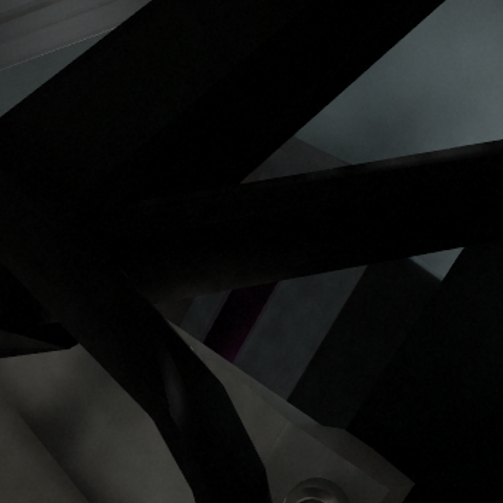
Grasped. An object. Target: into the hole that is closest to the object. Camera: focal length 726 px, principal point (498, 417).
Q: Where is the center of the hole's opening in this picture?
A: (214, 359)
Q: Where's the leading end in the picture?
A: (320, 364)
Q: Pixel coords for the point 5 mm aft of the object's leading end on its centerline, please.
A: (336, 376)
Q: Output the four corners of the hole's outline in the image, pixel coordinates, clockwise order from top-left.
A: (255, 246), (294, 253), (180, 453), (133, 467)
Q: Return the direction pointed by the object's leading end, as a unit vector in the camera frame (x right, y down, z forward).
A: [-0.80, -0.58, 0.15]
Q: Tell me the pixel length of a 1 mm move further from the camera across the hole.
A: 1.6
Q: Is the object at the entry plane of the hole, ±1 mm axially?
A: no
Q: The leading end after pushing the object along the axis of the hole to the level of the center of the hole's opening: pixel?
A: (220, 292)
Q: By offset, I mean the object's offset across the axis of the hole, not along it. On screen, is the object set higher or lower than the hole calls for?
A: higher
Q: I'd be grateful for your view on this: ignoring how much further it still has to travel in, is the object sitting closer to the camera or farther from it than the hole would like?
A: closer
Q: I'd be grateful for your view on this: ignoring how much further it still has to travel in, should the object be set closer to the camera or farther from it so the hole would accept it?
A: farther
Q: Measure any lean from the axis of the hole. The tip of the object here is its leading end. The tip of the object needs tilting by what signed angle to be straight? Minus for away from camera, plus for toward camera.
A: +4.1°
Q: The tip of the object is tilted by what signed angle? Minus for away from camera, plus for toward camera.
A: -4.1°
